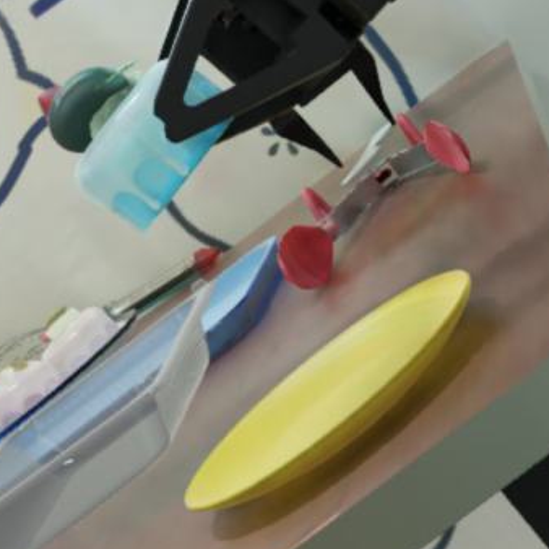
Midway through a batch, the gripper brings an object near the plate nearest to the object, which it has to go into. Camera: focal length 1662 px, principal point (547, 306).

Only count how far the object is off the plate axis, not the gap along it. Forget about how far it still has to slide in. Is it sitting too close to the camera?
No
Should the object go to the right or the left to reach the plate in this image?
The left
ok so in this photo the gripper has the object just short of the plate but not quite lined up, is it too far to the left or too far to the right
too far to the right
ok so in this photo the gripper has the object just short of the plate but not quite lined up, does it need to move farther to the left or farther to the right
farther to the left
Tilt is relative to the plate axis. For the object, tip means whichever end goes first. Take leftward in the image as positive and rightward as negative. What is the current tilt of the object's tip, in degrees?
-13.4°
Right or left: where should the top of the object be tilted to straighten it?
right
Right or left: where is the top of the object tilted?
left
